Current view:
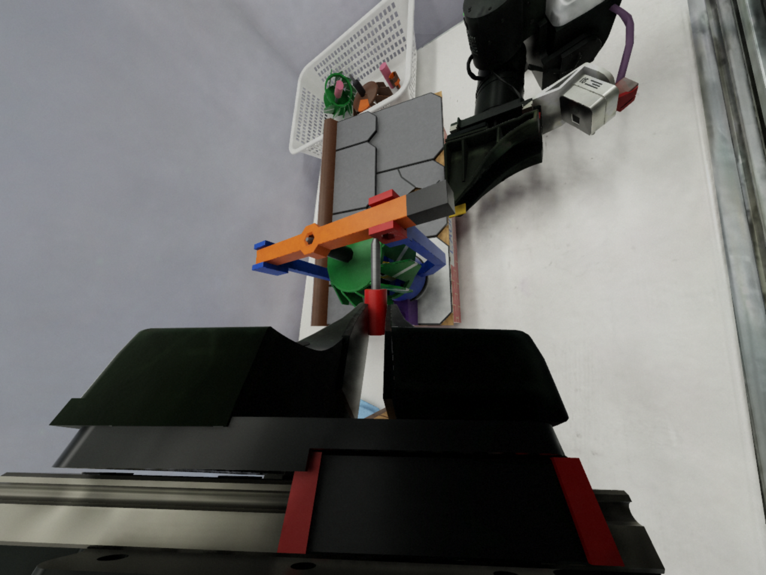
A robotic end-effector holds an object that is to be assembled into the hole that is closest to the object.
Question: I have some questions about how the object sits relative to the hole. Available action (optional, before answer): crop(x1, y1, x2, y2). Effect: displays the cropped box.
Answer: crop(320, 190, 420, 290)
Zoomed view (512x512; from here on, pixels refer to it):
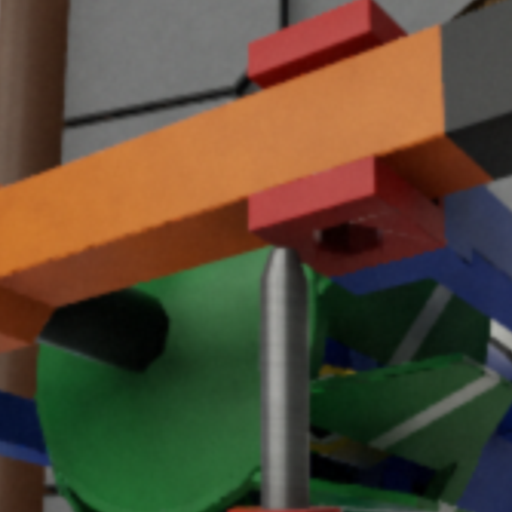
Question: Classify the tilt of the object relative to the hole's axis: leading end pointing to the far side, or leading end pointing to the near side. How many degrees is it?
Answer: 13° to the near side
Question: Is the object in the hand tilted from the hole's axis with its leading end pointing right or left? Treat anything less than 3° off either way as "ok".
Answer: ok
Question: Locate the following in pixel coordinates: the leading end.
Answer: [283, 248]
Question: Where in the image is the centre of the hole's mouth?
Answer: [348, 239]
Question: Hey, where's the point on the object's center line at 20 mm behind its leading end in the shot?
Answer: [284, 411]
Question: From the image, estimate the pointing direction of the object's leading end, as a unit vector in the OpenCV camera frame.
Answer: [-0.01, -1.00, -0.04]
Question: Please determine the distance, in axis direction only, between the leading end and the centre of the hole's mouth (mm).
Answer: 1.5
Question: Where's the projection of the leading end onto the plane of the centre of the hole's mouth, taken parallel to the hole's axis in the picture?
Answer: [283, 237]
